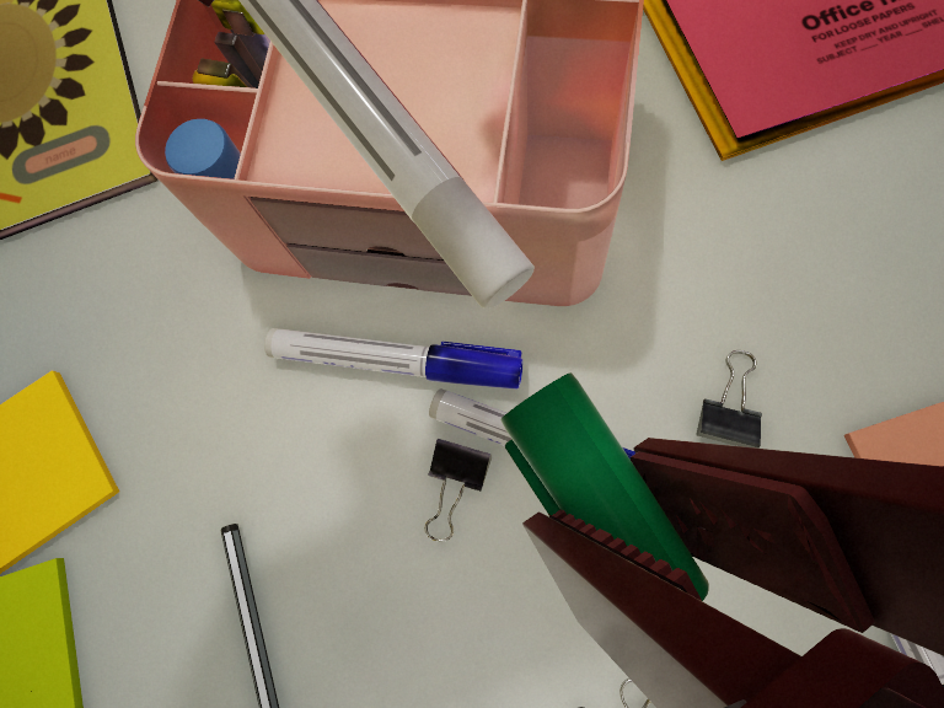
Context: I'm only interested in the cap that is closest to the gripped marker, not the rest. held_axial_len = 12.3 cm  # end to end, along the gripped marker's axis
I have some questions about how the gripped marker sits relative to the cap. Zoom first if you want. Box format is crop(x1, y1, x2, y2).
crop(340, 20, 810, 490)
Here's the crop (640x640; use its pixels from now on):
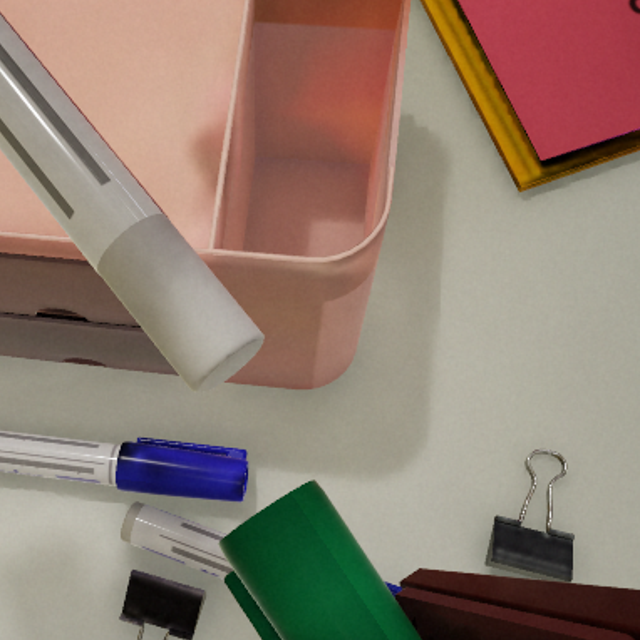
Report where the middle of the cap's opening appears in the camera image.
(266, 512)
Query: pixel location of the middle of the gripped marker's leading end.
(230, 366)
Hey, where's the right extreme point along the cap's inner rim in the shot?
(310, 482)
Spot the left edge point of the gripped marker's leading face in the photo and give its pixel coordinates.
(195, 395)
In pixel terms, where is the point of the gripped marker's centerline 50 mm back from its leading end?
(34, 122)
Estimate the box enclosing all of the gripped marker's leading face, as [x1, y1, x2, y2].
[194, 336, 266, 396]
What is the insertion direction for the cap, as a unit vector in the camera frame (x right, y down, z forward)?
[0.54, 0.82, -0.18]
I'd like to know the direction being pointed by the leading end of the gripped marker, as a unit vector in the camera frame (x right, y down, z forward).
[0.60, 0.78, -0.17]
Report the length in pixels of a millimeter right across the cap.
7.3
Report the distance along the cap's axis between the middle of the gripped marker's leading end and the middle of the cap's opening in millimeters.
21 mm
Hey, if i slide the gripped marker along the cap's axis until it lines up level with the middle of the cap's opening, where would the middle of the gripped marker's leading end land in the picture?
(312, 485)
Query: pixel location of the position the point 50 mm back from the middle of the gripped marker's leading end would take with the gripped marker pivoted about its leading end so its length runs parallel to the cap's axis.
(54, 112)
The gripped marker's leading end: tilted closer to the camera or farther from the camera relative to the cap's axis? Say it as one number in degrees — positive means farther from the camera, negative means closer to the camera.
1
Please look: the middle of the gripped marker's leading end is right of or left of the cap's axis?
right
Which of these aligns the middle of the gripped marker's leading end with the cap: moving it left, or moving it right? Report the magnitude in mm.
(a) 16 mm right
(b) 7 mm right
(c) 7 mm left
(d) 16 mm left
c
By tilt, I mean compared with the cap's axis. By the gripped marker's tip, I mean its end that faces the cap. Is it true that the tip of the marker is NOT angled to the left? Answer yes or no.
yes
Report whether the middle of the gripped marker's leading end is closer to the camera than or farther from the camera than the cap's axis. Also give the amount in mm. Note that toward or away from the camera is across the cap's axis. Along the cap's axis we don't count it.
Hard to tell from this view: somewhere between 0 mm and 12 mm farther. I'd look again from closer, or from another side.
